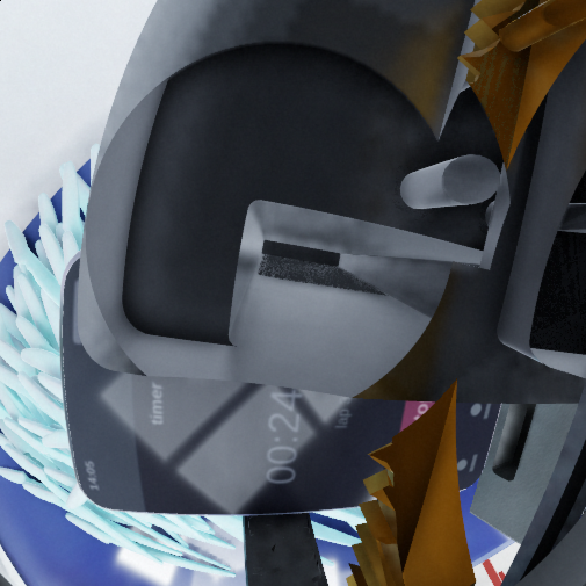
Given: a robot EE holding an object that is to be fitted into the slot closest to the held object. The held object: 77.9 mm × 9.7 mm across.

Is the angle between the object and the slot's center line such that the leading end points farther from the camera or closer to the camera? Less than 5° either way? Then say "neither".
Closer
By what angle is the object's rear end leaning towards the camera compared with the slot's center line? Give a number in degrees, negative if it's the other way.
-9.9
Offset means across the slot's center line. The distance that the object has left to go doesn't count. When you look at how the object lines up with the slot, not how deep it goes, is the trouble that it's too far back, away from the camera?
No
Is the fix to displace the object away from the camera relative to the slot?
Yes
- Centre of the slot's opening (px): [523, 402]
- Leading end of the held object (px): [495, 403]
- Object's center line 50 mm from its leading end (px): [385, 406]
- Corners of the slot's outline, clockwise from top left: [531, 314], [557, 320], [512, 483], [490, 471]
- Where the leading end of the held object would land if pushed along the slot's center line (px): [529, 398]
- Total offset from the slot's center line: 3.8 mm
